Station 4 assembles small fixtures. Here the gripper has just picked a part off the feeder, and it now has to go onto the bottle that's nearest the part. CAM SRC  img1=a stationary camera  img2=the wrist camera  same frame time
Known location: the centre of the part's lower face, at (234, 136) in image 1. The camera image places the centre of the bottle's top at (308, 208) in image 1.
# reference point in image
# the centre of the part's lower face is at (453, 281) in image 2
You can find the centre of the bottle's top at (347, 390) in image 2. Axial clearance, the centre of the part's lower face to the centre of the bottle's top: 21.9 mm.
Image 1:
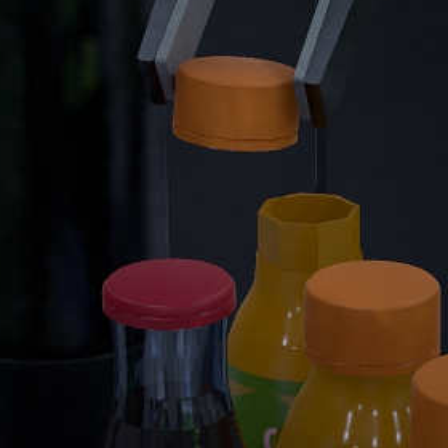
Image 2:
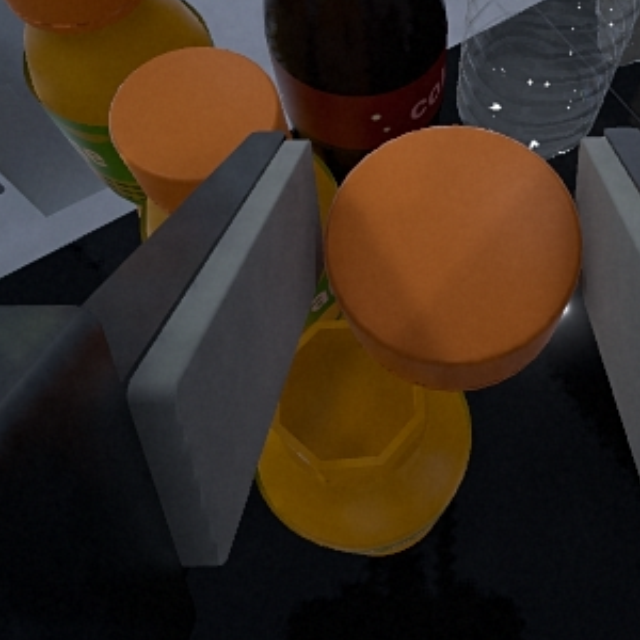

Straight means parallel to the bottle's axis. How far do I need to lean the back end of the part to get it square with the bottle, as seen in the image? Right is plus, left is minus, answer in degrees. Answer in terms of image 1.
-5°
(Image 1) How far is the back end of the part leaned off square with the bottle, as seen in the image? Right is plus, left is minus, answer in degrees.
5°
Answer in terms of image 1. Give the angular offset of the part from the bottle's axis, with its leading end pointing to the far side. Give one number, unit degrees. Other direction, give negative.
-3
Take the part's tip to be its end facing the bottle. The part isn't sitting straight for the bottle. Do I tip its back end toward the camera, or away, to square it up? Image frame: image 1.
Toward
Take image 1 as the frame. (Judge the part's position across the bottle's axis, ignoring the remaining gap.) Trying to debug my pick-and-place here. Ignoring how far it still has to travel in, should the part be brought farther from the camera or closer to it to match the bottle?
Farther
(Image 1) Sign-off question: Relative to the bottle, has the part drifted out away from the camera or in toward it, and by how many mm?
In toward the camera, 6 mm
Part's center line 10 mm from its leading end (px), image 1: (237, 98)
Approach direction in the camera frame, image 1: [0.02, 0.95, 0.32]
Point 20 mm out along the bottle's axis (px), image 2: (336, 357)
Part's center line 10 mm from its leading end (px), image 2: (453, 257)
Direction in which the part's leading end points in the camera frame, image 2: [-0.02, 0.32, 0.95]
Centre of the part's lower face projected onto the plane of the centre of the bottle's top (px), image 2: (446, 329)
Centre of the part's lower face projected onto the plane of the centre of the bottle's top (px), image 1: (236, 216)
